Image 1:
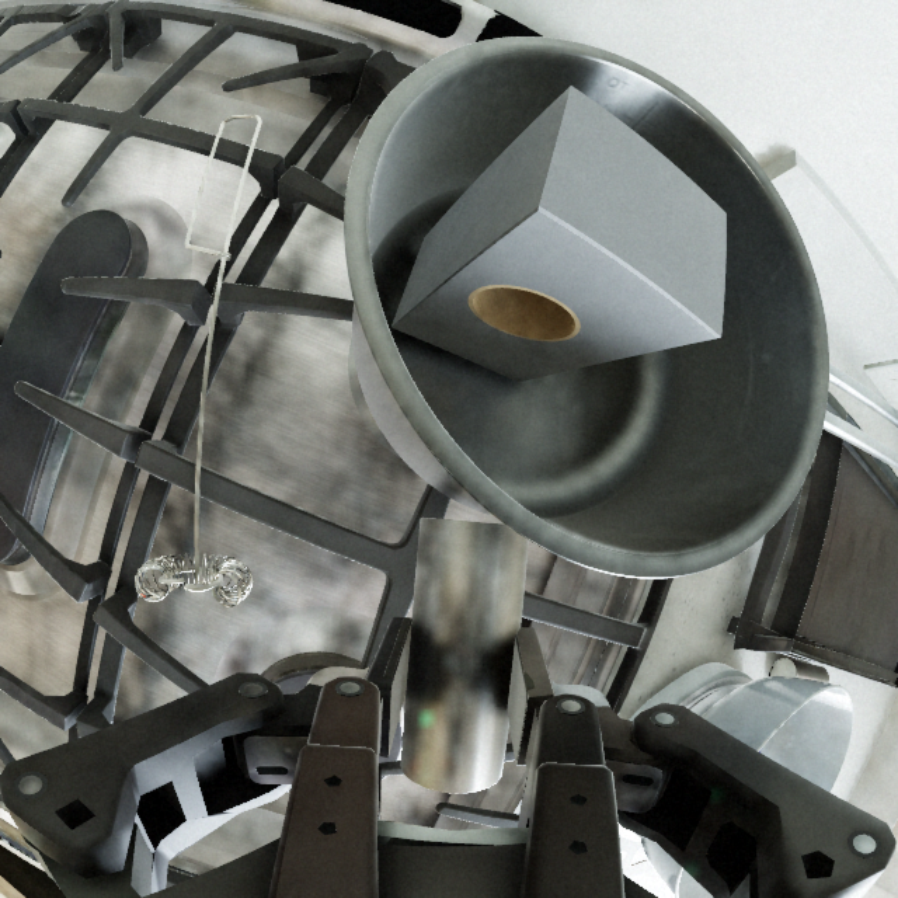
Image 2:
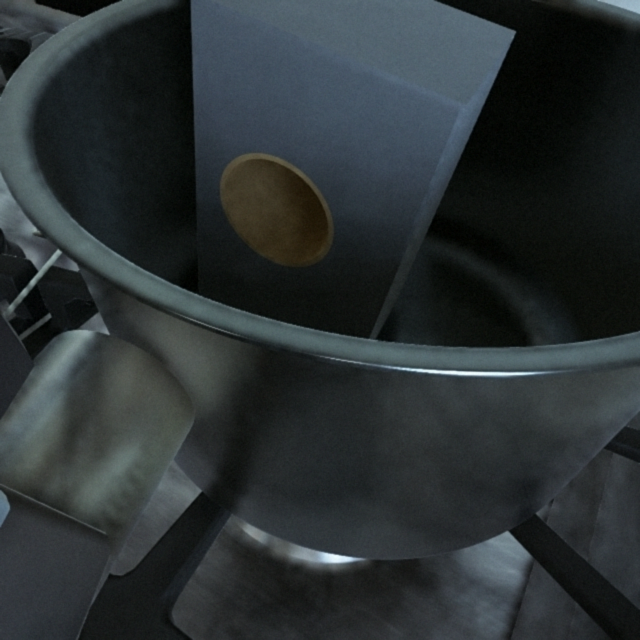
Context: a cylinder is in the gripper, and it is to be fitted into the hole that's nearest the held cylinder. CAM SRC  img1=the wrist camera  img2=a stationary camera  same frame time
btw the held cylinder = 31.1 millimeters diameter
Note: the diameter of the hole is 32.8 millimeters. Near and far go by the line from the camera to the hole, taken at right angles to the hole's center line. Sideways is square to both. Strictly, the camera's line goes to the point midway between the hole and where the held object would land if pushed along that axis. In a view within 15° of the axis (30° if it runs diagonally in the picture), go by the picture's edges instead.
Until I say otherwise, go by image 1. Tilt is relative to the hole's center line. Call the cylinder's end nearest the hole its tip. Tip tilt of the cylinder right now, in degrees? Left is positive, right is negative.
+12°
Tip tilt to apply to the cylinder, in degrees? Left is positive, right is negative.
-12°
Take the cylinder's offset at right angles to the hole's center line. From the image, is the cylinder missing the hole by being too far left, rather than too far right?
No
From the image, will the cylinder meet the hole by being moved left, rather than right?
Yes
